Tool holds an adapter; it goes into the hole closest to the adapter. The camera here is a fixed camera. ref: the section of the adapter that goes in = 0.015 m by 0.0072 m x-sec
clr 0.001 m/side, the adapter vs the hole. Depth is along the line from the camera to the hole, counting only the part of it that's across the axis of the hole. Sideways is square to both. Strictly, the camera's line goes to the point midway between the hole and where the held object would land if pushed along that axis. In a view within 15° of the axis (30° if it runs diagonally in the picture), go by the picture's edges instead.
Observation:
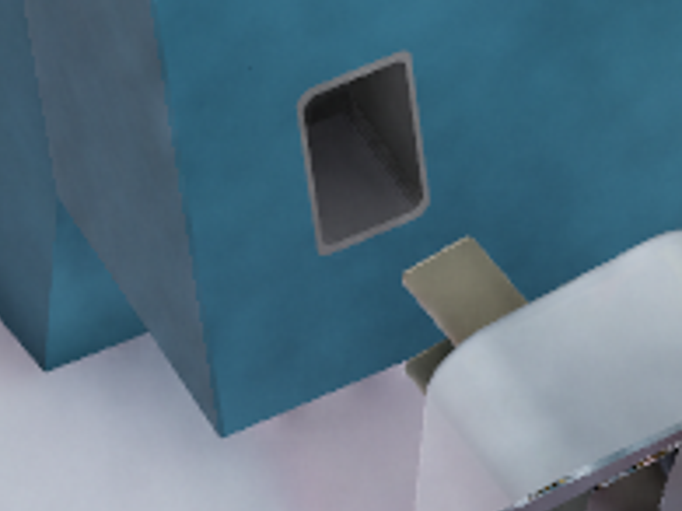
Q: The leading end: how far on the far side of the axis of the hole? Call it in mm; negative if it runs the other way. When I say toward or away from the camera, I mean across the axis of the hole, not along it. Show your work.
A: Leading end at [433, 298], hole at [363, 154]
Gap along the axis ≈ 12.4 mm
Pushed straight in, it lands at [365, 203]
Its miss has a component of 41.2 px to the far side
Scale that way ≈ 8.14 px/mm
Offset = 41.2 / 8.14 = 5.1 mm
Answer: 5.1
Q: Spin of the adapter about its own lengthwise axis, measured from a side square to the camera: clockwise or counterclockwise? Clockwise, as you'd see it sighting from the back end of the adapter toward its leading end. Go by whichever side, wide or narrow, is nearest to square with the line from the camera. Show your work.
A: Across its leading end, its midline runs from [397, 318] to [469, 278]
Square to the camera, that would run from [399, 325] to [467, 272]
So it's rolled about 19° clockwise
Answer: clockwise
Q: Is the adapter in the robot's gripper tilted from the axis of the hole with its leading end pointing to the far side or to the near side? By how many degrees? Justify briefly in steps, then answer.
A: Leading end at [433, 298]
10 mm back along its center line: [503, 388]
If it were straight, that would be at [489, 377]
The difference has a component of 19.9 px to the far side
At about 8.03 px/mm, that's 19.9 / 8.03 = 2.5 mm
Its back end leans asin(2.5 / 10) = 14° that way, so its leading end points to the near side
Answer: near side, 14 deg
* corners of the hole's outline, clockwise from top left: [301, 100], [405, 57], [424, 206], [322, 248]
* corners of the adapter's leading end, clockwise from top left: [397, 270], [470, 229], [468, 326], [396, 366]
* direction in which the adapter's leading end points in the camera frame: [-0.53, -0.69, 0.50]
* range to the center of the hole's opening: 61.7 cm
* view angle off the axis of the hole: 49 deg
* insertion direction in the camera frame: [-0.41, -0.59, 0.70]
